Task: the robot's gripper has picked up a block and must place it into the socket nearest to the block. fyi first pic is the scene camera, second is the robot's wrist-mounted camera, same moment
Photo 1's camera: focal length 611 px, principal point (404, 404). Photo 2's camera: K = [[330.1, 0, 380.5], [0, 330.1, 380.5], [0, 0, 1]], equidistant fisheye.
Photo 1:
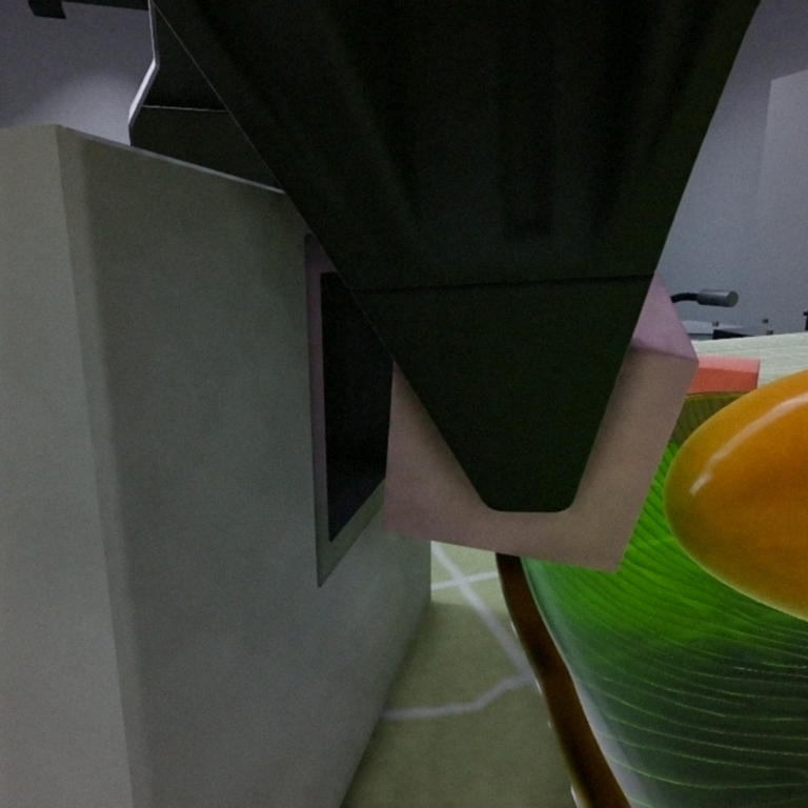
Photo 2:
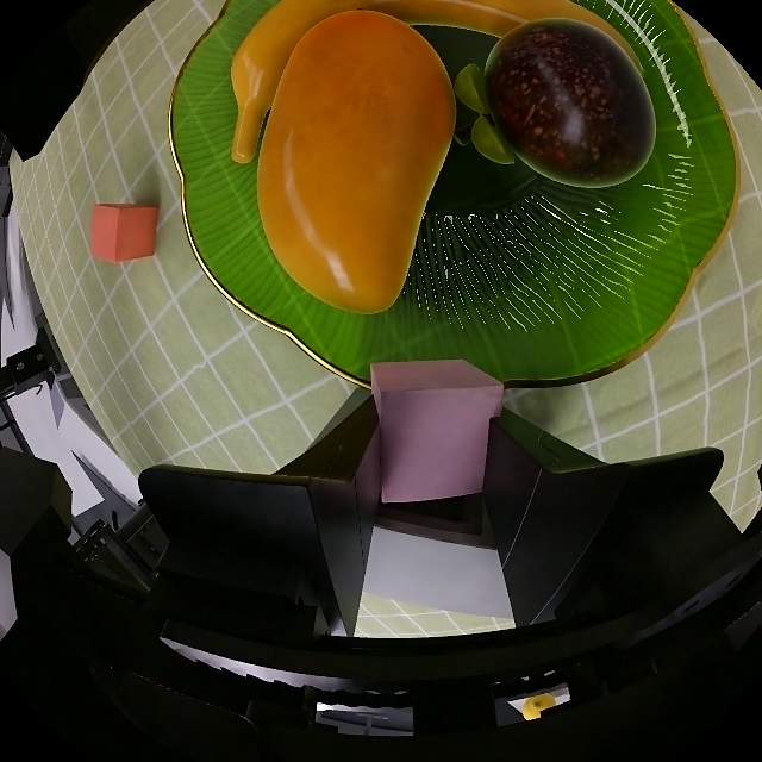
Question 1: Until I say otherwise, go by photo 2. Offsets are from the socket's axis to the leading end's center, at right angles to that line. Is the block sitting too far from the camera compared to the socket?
No
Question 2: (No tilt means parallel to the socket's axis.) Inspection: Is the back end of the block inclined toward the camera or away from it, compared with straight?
The back end is inclined 8° away from the camera.
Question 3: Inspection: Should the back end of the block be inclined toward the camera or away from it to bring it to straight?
The back end should be inclined 8° toward the camera.
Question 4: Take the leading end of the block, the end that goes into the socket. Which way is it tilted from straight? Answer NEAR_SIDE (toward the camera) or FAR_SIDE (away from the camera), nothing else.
NEAR_SIDE
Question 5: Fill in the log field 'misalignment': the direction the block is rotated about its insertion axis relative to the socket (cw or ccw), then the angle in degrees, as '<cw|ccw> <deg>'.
ccw 20
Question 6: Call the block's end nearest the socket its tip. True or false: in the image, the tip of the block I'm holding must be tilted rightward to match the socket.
False
